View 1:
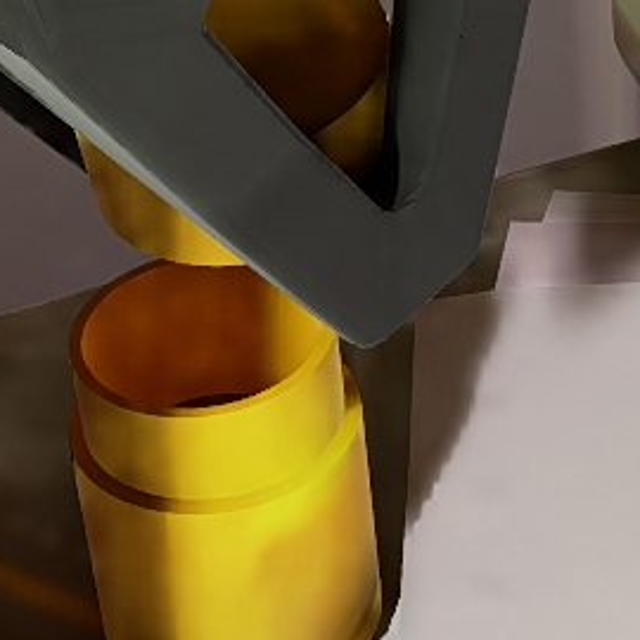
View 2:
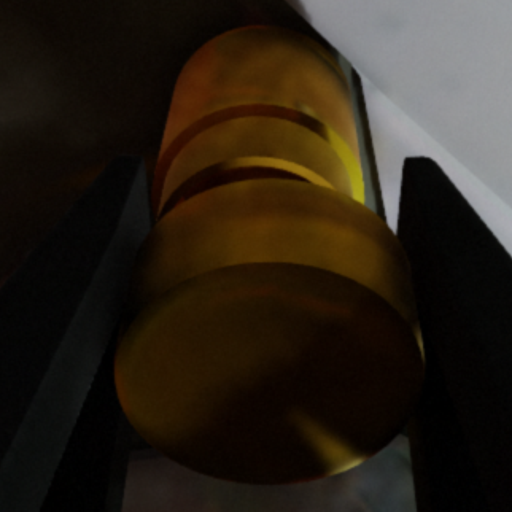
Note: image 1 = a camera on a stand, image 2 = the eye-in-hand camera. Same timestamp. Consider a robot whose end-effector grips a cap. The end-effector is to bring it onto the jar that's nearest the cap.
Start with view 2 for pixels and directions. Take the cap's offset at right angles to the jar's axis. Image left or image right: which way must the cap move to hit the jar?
Image left
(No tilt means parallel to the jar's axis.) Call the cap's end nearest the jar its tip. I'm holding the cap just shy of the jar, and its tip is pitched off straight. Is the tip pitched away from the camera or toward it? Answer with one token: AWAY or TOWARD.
TOWARD
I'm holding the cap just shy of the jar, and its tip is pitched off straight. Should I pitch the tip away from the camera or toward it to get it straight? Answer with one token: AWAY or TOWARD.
AWAY
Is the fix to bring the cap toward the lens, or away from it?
Away from the lens, 6.7 mm.
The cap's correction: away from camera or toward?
Away from the camera.
